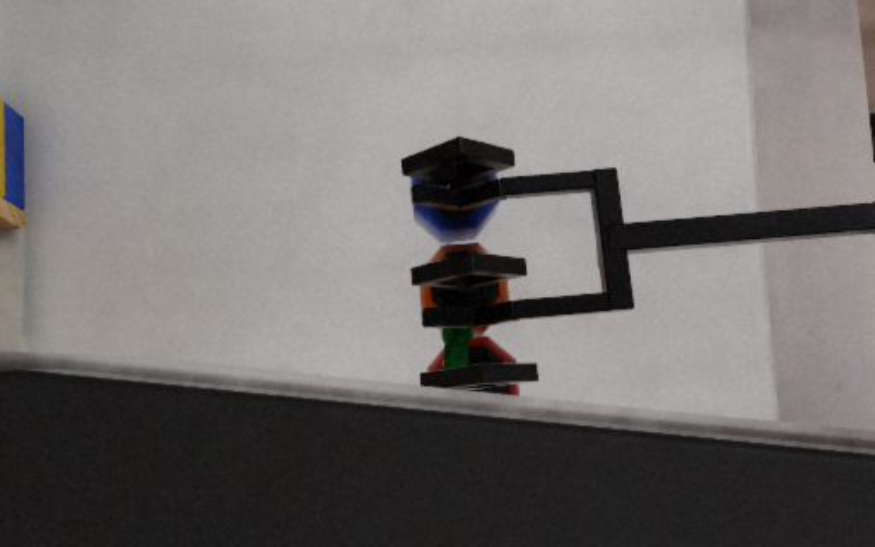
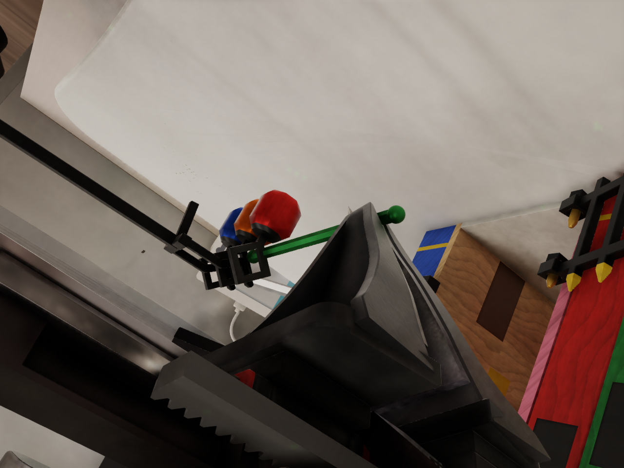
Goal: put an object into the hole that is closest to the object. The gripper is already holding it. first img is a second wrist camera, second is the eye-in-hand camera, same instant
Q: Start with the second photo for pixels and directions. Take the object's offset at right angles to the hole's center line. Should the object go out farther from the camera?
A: No

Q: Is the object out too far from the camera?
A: Yes

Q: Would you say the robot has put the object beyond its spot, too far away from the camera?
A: Yes

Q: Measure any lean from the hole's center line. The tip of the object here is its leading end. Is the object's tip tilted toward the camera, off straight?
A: Yes.

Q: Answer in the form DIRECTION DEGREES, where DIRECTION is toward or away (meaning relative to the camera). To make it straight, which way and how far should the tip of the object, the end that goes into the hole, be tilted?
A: away 13

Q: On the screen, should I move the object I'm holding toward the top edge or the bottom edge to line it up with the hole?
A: bottom
